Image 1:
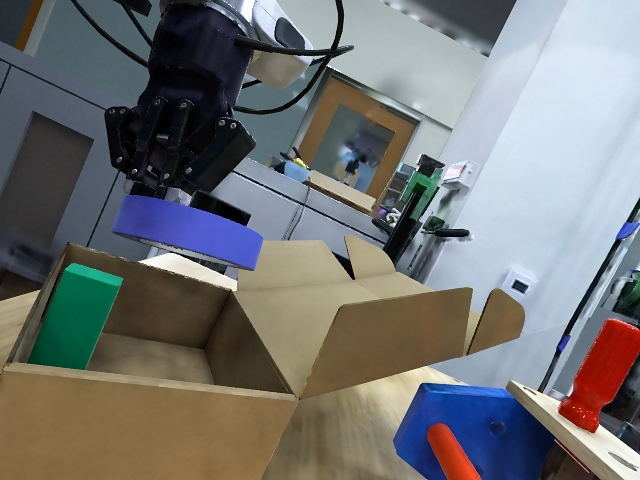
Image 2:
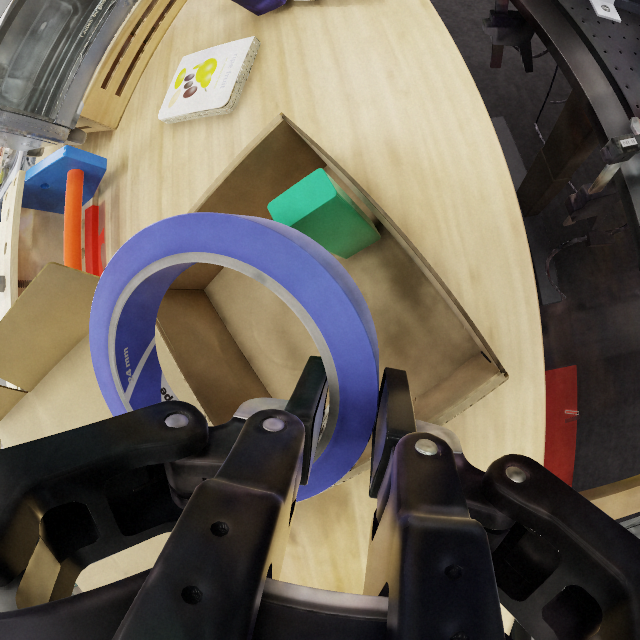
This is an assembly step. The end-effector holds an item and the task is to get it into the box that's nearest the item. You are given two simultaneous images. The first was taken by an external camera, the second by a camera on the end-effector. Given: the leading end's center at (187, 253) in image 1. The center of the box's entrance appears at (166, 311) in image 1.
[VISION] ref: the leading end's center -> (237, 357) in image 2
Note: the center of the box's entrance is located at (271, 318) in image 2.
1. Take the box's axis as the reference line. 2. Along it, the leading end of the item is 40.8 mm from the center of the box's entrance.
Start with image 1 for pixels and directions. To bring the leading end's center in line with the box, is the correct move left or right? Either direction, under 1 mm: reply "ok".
right
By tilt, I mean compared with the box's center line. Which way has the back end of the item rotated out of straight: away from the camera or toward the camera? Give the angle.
Away from the camera, 17°
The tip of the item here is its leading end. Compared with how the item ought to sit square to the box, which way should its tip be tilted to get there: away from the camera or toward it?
Away from the camera
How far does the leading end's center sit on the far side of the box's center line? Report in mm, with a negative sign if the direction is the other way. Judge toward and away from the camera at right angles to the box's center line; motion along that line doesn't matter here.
15.1
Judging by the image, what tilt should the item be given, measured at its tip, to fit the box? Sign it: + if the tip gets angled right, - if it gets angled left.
-5°
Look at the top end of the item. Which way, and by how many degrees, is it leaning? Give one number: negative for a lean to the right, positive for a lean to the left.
+5°
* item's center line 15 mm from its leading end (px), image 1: (193, 233)
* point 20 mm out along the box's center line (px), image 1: (177, 285)
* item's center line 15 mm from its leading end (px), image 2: (220, 374)
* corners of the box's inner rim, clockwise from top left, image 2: (284, 116), (503, 369), (270, 507), (137, 288)
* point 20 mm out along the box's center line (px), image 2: (248, 320)
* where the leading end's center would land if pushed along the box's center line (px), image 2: (287, 345)
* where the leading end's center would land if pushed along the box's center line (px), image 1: (166, 302)
